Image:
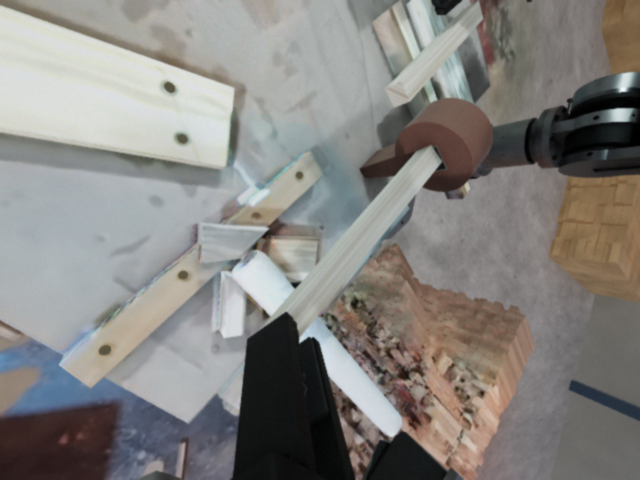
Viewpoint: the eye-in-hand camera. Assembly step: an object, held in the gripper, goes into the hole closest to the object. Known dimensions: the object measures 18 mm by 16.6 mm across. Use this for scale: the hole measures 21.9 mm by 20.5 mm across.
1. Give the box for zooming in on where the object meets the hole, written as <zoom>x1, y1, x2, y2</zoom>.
<zoom>370, 120, 470, 220</zoom>
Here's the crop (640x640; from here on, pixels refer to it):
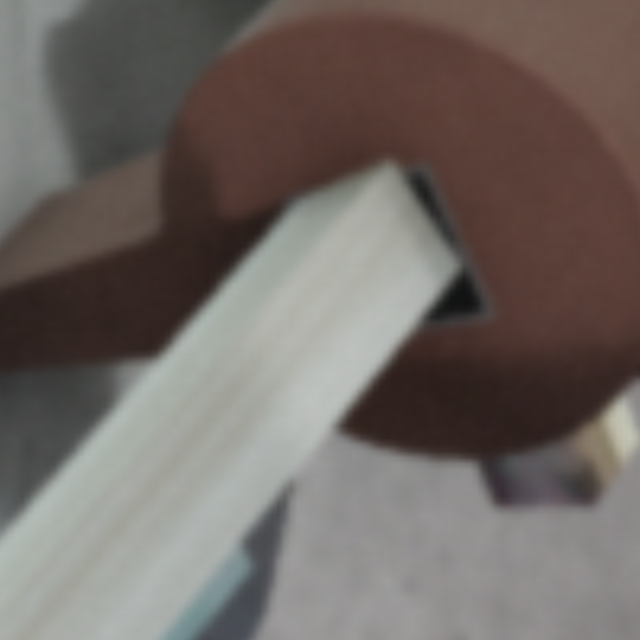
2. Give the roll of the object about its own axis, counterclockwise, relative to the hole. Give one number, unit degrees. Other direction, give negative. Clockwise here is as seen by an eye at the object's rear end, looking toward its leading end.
+10
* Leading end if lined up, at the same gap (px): (386, 258)
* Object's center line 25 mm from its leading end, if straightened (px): (281, 347)
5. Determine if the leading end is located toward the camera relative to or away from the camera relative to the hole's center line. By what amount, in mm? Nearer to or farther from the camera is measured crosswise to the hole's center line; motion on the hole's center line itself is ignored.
2.6 mm toward
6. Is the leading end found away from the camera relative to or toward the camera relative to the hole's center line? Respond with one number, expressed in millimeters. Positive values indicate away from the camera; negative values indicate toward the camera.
-2.6
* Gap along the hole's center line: 0.2 mm
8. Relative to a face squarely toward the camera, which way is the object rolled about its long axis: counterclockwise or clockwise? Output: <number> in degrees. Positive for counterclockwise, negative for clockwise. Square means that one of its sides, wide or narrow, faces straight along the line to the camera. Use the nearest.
-23
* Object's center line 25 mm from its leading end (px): (281, 347)
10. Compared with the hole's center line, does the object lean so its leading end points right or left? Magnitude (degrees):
0 degrees
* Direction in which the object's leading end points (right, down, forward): [0.64, -0.70, 0.33]
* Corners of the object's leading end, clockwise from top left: (295, 201), (391, 157), (464, 267), (366, 303)
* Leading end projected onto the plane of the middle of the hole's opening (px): (379, 232)
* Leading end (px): (378, 233)
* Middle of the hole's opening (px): (386, 257)
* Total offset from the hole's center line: 4.0 mm
